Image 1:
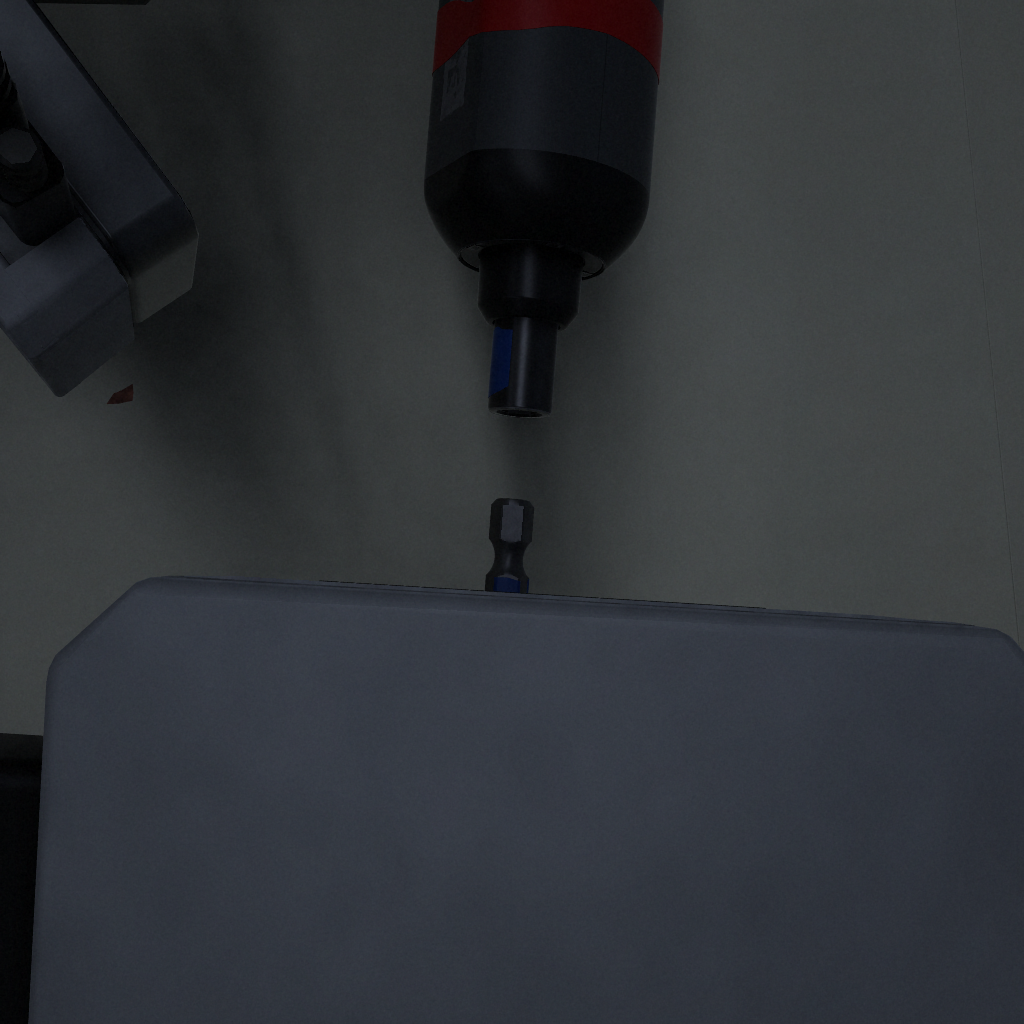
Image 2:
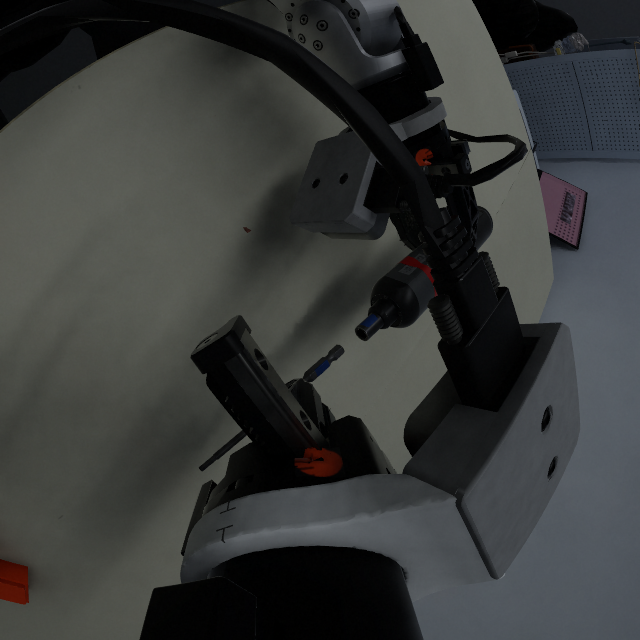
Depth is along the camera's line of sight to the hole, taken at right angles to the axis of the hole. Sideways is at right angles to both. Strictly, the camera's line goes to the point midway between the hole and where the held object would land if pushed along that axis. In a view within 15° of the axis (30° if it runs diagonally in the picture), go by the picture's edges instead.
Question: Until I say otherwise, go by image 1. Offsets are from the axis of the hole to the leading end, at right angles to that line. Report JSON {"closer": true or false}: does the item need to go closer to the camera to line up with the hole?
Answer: {"closer": true}

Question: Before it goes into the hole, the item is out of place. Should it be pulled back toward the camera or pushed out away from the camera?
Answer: Pulled back

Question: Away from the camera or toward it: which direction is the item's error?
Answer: Away from the camera.
